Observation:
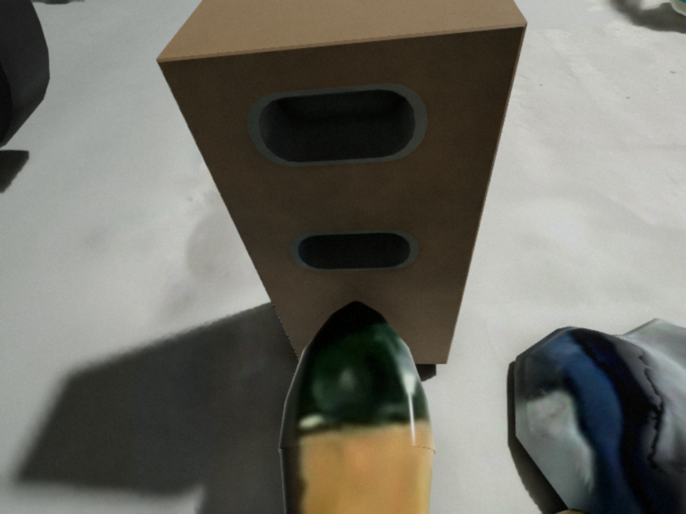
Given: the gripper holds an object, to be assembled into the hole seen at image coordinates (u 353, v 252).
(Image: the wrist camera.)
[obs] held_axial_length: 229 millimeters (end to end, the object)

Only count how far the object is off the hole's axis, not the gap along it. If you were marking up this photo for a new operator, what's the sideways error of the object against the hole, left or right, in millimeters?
Right, 1.4 mm
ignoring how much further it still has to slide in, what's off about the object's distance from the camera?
it's too far
